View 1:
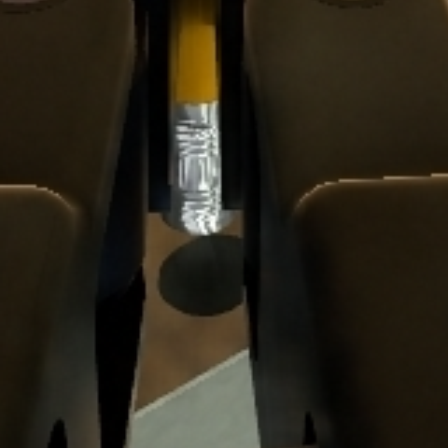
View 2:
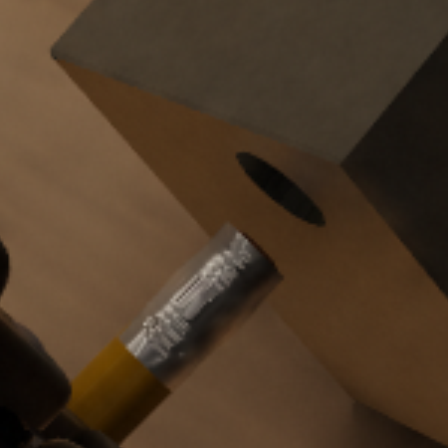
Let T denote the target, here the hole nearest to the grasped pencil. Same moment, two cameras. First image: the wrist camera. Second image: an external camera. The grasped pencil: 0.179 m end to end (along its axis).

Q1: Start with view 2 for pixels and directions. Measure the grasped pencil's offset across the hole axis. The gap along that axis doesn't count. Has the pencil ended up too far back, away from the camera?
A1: Yes

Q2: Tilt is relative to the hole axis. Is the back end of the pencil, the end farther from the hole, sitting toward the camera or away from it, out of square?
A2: Away from it

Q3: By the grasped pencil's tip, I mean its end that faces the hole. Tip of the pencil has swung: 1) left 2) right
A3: 2

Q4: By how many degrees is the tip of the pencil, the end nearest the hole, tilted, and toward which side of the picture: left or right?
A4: 5° to the right

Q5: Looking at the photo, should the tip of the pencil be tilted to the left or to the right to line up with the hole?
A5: To the left.

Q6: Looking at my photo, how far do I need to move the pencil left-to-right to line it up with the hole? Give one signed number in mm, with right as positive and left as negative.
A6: -1.9 mm

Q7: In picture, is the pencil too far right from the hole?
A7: Yes
